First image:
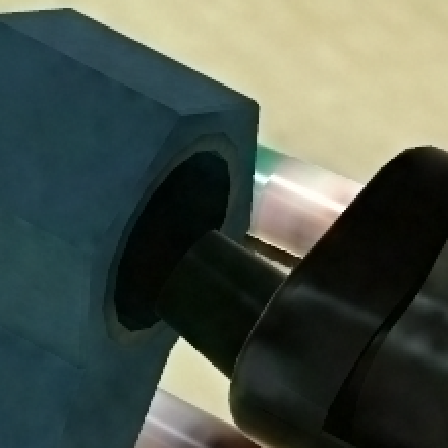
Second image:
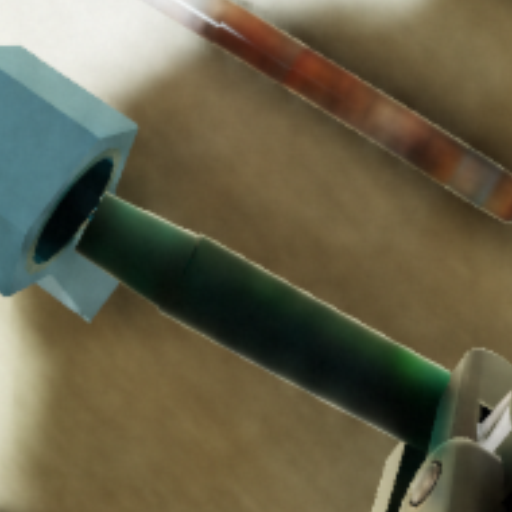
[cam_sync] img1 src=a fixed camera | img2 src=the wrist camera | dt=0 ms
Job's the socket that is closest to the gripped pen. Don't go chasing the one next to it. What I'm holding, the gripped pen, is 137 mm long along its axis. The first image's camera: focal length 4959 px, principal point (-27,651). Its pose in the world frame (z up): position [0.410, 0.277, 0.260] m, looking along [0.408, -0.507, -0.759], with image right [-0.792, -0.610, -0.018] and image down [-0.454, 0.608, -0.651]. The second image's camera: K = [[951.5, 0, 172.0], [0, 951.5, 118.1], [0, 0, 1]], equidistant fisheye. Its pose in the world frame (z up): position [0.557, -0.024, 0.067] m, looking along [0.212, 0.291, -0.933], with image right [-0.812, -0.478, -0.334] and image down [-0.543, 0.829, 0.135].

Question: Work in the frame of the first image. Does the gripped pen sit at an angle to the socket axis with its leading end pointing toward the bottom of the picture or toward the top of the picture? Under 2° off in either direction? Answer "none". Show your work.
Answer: Leading end at (183,270)
10 mm back along its center line: (274,338)
If it were straight, that would be at (278,320)
The difference has a component of 18.1 px toward the bottom of the picture
At about 11.7 px/mm, that's 18.1 / 11.7 = 1.5 mm
Its back end leans asin(1.5 / 10) = 9° that way, so its leading end points toward the top of the picture
Final answer: up
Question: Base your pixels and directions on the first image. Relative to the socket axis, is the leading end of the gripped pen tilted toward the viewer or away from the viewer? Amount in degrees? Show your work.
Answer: If it were straight, the gripped pen would be seen about 66° from end-on
It's seen about 77° from end-on
Its back end leans 77 - 66 = 11° away from the viewer, so its leading end points toward the viewer
Final answer: toward, 11°
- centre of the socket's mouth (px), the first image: (172,240)
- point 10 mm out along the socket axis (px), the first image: (267,290)
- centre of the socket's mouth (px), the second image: (74,211)
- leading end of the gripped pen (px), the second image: (88,220)
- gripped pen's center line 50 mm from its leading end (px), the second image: (405,396)
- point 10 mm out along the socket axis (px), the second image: (136,255)
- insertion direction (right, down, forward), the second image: [-0.81, -0.54, 0.21]
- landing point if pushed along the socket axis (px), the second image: (77,212)
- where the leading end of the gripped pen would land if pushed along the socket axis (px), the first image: (167,262)
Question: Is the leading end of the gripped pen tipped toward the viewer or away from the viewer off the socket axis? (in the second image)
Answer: toward
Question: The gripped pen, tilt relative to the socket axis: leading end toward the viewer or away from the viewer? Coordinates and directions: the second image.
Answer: toward
